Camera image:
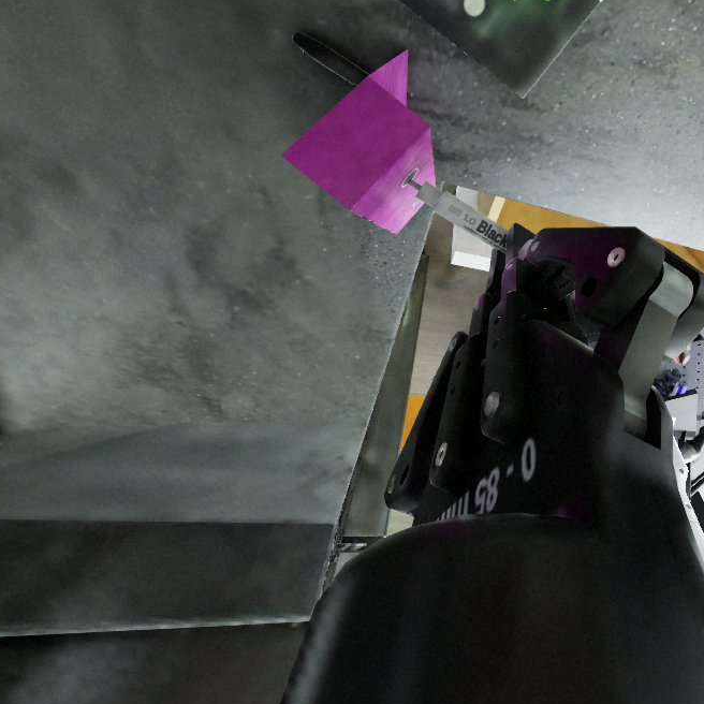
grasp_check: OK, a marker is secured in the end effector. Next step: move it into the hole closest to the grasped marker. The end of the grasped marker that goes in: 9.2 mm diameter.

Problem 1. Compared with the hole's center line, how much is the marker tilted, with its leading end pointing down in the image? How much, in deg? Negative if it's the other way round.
+7

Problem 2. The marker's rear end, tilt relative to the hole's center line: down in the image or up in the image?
Up

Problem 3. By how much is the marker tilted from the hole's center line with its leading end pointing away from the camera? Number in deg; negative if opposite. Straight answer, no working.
-9

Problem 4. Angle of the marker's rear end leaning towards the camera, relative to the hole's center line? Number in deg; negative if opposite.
-9

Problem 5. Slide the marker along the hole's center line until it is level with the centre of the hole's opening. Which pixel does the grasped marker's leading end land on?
(404, 178)

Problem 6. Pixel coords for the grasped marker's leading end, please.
(408, 180)

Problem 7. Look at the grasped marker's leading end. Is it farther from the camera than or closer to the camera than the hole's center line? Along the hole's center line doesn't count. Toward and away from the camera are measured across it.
Closer

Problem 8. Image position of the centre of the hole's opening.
(410, 177)

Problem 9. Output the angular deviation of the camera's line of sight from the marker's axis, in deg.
87

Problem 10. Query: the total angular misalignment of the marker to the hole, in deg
11
